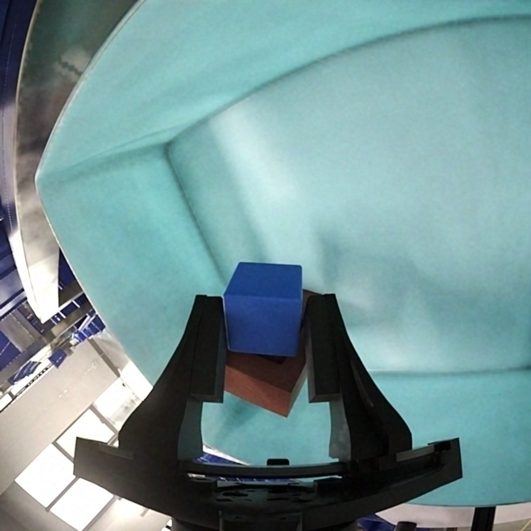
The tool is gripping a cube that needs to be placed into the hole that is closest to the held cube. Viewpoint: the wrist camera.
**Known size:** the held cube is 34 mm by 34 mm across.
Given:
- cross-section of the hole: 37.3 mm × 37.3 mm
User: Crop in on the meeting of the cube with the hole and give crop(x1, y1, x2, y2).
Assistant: crop(130, 250, 360, 480)
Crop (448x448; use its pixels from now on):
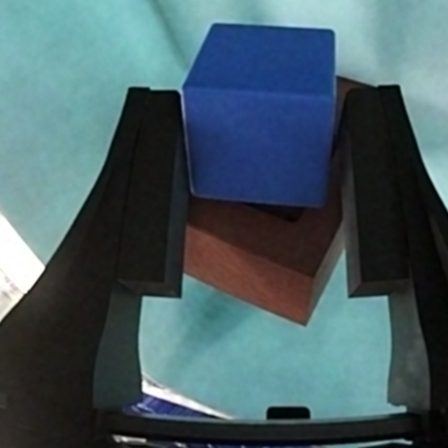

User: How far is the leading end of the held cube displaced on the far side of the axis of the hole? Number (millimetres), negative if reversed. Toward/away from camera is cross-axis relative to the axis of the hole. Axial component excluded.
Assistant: -10.4

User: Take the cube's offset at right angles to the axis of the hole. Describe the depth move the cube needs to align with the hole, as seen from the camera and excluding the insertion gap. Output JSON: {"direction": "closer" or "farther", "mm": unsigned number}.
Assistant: {"direction": "farther", "mm": 10.4}

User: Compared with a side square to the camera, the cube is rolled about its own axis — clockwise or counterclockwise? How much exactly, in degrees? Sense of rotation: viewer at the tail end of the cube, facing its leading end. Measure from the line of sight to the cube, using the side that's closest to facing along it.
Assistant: clockwise, 7°

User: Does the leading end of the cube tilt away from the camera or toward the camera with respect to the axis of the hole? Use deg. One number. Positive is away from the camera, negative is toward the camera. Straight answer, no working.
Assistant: -7

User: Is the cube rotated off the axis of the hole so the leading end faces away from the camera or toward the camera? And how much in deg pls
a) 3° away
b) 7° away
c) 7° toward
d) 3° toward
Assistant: c

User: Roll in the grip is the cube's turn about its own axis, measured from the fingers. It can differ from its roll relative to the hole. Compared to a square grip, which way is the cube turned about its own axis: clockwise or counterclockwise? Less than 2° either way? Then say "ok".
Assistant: clockwise

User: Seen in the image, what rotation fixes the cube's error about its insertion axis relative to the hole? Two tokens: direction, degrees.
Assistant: clockwise 19

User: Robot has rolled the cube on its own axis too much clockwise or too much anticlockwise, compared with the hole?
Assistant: anticlockwise

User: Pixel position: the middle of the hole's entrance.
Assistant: [264, 157]

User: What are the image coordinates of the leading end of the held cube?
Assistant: [265, 161]

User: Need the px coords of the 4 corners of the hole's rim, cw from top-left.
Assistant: [239, 103], [343, 137], [296, 224], [178, 177]

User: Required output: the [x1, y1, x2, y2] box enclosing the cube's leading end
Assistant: [190, 121, 328, 210]

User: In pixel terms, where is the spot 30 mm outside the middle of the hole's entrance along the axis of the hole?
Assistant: [264, 79]

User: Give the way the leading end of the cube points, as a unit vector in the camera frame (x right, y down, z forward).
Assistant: [0.00, 0.90, 0.44]

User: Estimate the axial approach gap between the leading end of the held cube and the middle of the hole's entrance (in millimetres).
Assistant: 9.4 mm

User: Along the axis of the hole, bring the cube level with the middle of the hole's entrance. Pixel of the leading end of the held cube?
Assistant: [264, 183]

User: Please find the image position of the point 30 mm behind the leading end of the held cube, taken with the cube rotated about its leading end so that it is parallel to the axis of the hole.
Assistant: [265, 76]
